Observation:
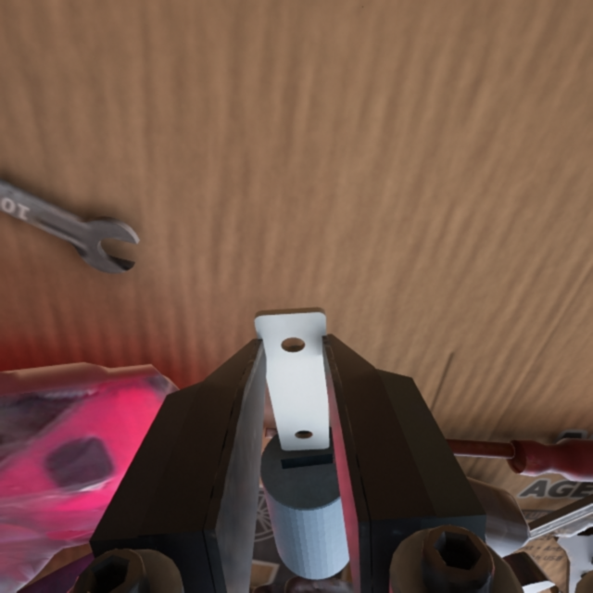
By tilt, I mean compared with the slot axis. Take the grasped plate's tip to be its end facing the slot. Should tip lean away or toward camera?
toward

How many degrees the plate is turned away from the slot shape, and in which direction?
4° clockwise

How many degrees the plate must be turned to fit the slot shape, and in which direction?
4° counterclockwise

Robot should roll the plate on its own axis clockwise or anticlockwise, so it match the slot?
anticlockwise

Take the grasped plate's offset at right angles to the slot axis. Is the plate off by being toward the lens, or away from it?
Away from the lens, 3 mm.

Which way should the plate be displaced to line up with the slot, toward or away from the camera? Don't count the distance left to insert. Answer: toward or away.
toward
